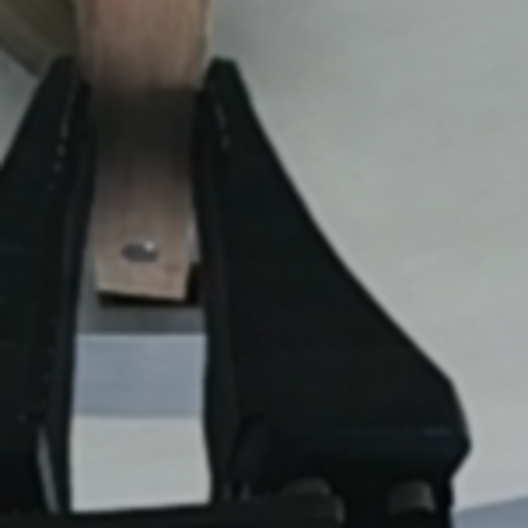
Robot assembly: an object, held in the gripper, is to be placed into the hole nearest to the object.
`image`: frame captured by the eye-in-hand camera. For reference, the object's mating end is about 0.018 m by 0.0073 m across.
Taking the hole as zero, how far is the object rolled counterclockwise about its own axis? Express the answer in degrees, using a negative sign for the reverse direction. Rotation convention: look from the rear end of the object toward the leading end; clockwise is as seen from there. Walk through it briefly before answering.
Across its leading end, its midline runs from (97, 274) to (185, 283)
Matched to the hole, that would run from (97, 278) to (186, 279)
So it's rolled about 7° clockwise
Answer: -7
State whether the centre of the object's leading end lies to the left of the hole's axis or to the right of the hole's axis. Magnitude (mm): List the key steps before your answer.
Leading end at (141, 279), hole at (157, 285)
Gap along the axis ≈ 6.7 mm
Pushed straight in, it lands at (141, 294)
Its miss has a component of 15.4 px left
Scale that way ≈ 4.82 px/mm
Offset = 15.4 / 4.82 = 3.2 mm
Answer: 3.2 mm left
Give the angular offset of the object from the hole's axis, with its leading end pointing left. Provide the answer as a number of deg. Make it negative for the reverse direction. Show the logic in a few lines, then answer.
Leading end at (141, 279)
50 mm back along its center line: (141, 132)
If it were straight, that would be at (143, 133)
The difference has a component of 2.3 px left
At about 6.28 px/mm, that's 2.3 / 6.28 = 0.4 mm
Its rear end leans asin(0.4 / 50) = 0° that way
Answer: 0
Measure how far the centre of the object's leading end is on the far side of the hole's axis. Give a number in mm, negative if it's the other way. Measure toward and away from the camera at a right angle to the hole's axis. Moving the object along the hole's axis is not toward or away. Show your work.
Leading end at (141, 279), hole at (157, 285)
Gap along the axis ≈ 6.7 mm
Pushed straight in, it lands at (141, 294)
Its miss has a component of 9.2 px to the near side
Scale that way ≈ 4.28 px/mm
Offset = 9.2 / 4.28 = 2.1 mm
Answer: -2.1
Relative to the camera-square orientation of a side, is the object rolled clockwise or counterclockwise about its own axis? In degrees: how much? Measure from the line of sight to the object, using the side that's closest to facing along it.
7 degrees clockwise
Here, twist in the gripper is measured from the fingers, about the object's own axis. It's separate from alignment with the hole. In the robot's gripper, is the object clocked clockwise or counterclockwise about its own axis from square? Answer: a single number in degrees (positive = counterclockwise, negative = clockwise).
-7
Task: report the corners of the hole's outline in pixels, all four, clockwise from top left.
(110, 266), (203, 266), (204, 304), (109, 304)
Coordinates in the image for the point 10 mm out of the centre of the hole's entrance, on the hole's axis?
(158, 262)
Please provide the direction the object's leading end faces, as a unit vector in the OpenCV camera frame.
[0.05, 0.61, 0.79]
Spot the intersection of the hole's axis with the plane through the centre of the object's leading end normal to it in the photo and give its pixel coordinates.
(157, 270)
